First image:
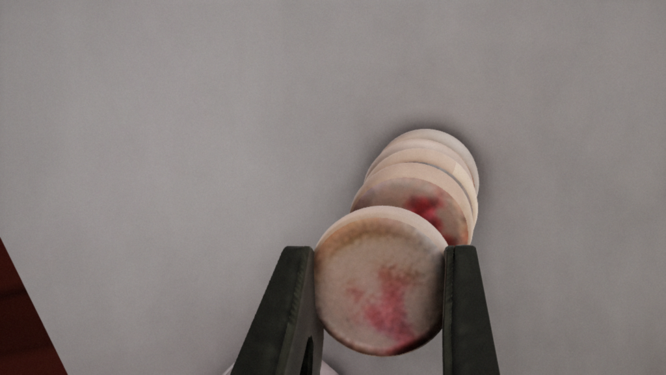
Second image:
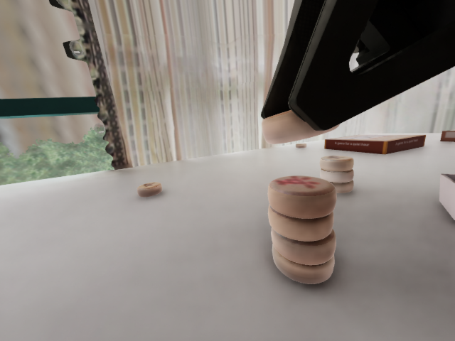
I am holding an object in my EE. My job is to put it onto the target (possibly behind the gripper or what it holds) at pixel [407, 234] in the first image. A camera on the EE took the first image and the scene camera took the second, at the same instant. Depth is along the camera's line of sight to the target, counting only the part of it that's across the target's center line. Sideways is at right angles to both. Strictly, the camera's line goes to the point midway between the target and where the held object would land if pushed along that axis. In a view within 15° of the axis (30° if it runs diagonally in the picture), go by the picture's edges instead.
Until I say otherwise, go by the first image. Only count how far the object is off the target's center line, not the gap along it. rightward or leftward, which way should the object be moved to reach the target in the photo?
rightward

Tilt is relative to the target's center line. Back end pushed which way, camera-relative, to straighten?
Away from the camera.
